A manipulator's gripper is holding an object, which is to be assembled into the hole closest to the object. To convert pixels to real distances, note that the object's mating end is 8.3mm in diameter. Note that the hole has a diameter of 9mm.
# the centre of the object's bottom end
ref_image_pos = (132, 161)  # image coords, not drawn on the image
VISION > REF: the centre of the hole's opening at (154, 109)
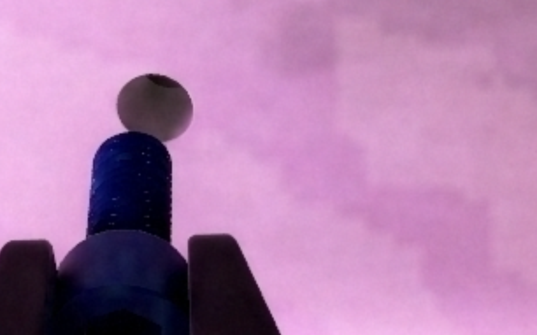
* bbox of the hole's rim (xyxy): [117, 75, 192, 141]
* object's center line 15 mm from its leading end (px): (126, 247)
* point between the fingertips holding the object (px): (112, 264)
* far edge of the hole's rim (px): (145, 140)
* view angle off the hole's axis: 30.0°
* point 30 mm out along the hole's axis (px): (108, 256)
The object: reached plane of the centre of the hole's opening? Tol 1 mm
no
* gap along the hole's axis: 17 mm
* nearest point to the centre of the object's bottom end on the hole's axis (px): (131, 184)
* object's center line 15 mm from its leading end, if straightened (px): (106, 243)
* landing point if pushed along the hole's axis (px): (156, 87)
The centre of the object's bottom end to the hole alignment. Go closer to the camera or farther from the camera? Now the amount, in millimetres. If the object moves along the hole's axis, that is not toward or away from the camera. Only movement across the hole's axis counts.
3 mm farther
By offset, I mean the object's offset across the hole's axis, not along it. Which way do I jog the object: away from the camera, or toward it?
away
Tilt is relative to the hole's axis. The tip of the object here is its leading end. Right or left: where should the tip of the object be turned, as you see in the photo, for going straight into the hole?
right
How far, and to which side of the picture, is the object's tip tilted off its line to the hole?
7.4° to the left
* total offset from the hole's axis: 3 mm
